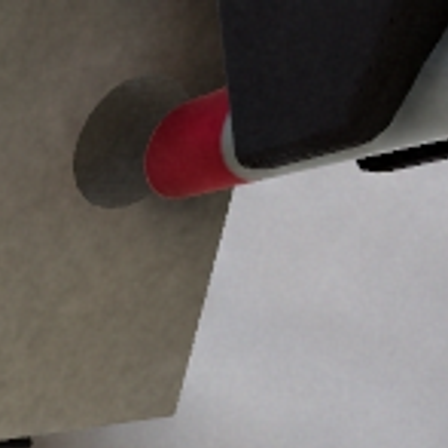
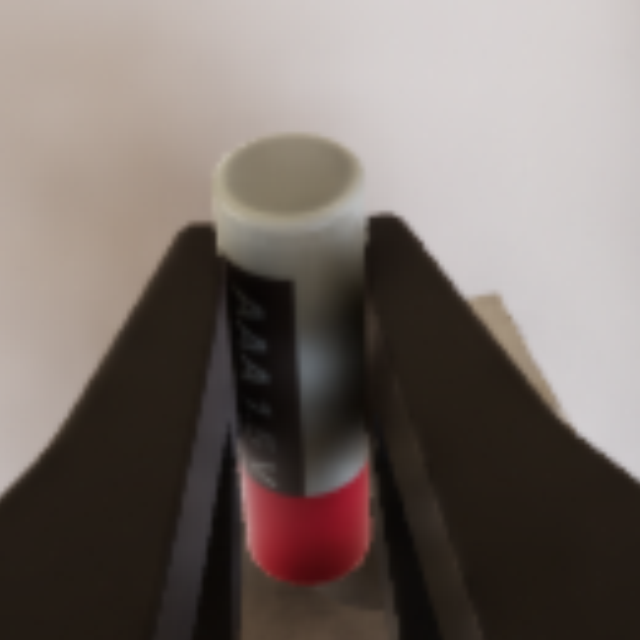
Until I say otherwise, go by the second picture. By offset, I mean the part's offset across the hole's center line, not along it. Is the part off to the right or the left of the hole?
It's off to the left.
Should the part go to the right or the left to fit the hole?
It should go to the right.
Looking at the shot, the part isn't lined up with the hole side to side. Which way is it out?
Left
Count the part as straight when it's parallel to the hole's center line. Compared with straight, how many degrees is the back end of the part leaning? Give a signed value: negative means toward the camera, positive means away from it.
-8°
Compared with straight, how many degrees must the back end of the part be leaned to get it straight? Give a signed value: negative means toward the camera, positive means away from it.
+8°
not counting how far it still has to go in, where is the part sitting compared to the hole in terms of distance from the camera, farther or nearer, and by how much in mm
farther, 0.8 mm
